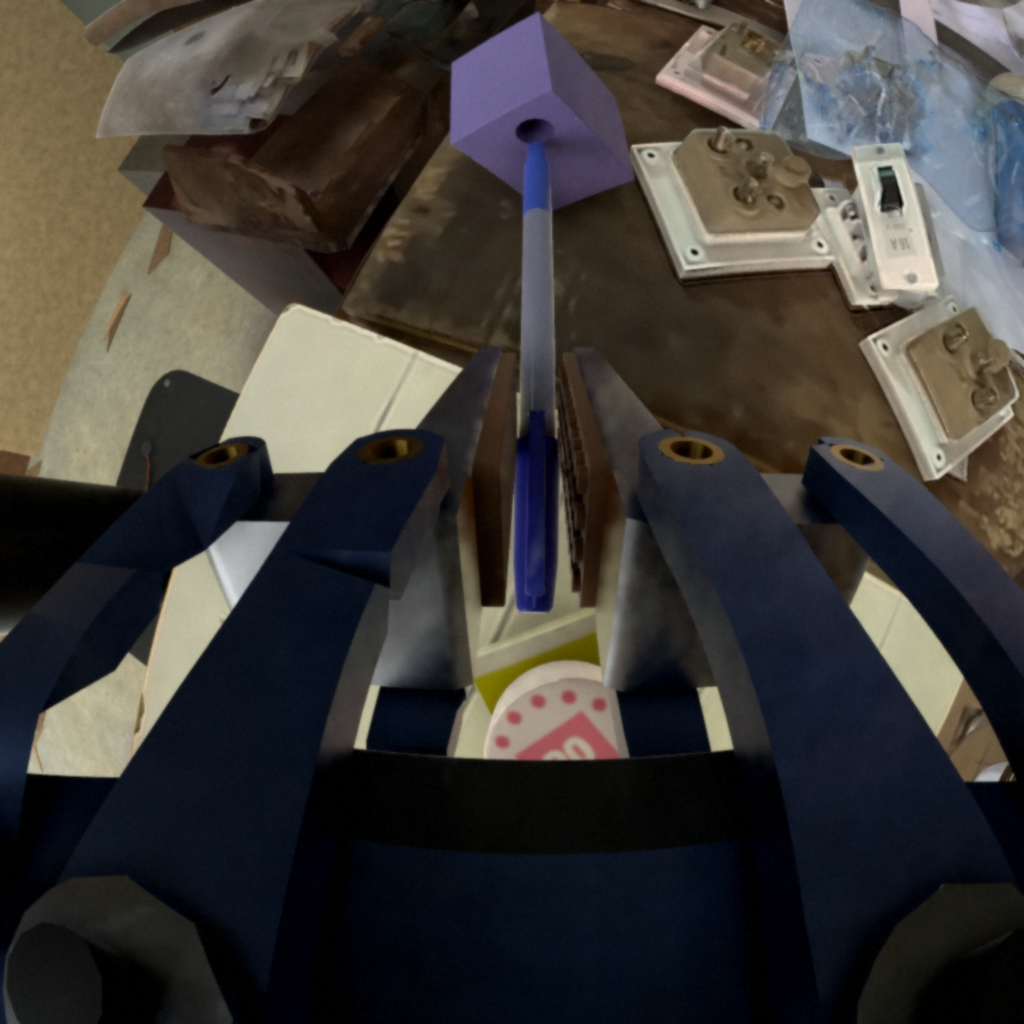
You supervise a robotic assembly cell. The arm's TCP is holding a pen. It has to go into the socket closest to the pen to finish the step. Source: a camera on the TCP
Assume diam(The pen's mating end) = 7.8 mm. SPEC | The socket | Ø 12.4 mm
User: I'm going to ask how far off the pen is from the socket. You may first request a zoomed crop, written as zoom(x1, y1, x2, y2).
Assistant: zoom(470, 80, 610, 220)
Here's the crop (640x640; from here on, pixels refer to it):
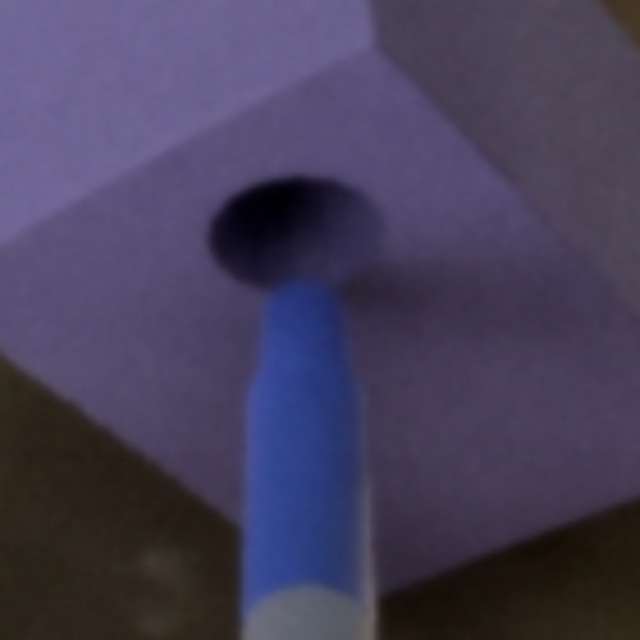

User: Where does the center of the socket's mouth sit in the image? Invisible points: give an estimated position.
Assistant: [297, 235]

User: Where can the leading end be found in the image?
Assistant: [304, 305]

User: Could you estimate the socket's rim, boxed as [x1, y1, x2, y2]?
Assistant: [207, 176, 386, 292]

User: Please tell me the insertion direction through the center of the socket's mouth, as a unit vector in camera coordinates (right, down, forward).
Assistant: [-0.05, -1.00, 0.04]

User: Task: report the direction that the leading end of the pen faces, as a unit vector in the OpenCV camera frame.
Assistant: [0.02, -0.97, 0.24]

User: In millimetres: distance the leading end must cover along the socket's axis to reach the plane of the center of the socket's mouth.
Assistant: 3 mm

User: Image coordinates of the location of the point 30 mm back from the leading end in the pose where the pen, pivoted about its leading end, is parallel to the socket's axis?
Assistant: [337, 622]

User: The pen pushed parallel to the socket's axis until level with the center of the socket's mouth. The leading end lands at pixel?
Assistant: [301, 275]

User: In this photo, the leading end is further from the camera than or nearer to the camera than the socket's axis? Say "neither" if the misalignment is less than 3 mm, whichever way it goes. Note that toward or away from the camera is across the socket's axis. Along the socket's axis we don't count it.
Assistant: further

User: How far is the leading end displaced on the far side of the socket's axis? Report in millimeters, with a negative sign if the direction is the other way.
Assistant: 4

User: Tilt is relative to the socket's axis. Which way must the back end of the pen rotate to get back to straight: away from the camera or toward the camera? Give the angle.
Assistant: Away from the camera, 12.3°

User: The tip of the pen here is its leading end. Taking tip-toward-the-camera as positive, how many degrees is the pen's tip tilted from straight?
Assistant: -12.3 degrees

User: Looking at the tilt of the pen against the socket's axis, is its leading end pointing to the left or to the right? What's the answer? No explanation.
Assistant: right

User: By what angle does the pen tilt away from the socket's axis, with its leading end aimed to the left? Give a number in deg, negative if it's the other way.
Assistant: -2.9
